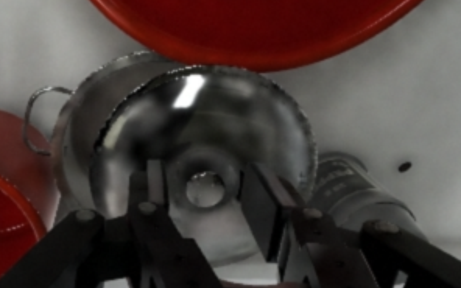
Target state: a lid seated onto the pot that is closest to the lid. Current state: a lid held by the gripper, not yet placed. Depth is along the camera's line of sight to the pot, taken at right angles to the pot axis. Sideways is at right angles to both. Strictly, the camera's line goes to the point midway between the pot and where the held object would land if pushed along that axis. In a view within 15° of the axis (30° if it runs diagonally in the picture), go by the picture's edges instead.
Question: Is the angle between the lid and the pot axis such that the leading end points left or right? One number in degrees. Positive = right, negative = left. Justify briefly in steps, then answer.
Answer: Leading end at (201, 177)
10 mm back along its center line: (205, 188)
If it were straight, that would be at (205, 188)
The difference has a component of 0.7 px left
At about 2.58 px/mm, that's 0.7 / 2.58 = 0.3 mm
Its back end leans asin(0.3 / 10) = 2° that way, so its leading end points right
Answer: 2
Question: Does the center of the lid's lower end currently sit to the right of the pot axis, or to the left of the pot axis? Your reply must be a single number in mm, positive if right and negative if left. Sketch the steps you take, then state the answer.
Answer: Leading end at (201, 177), pot at (157, 159)
Gap along the axis ≈ 21.8 mm
Pushed straight on, it lands at (192, 157)
Its miss has a component of 33.9 px right
Scale that way ≈ 2.18 px/mm
Offset = 33.9 / 2.18 = 15.6 mm
Answer: 15.6
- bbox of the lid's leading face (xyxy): [89, 64, 316, 268]
